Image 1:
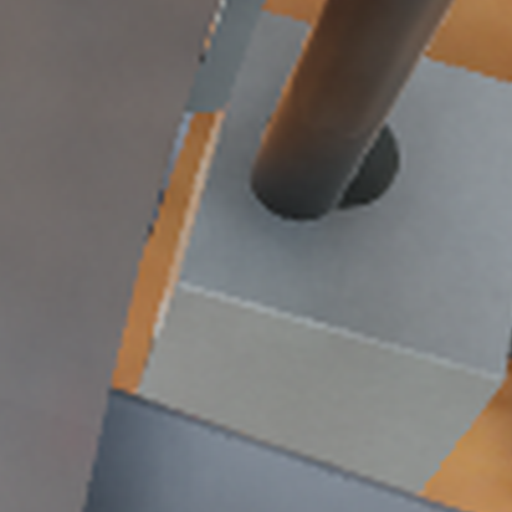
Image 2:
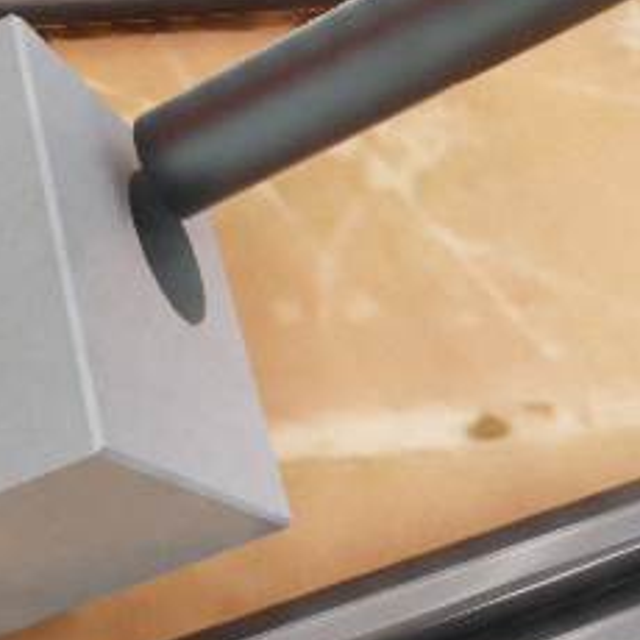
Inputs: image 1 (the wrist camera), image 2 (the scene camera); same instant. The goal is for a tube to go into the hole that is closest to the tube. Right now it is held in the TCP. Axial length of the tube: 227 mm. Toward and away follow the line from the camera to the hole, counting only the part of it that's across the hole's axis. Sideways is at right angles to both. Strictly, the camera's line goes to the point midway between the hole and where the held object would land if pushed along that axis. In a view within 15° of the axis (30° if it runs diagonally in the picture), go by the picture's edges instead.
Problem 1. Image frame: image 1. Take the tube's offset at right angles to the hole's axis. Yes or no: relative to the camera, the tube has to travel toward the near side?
No
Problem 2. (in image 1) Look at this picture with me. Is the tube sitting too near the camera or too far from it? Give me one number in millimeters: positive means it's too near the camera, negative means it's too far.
+8.4 mm
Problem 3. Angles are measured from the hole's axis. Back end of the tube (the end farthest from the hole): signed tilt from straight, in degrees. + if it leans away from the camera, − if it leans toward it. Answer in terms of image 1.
-7°
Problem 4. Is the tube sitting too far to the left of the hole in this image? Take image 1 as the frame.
Yes
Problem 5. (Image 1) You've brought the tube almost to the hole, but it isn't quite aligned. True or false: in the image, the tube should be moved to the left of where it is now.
False
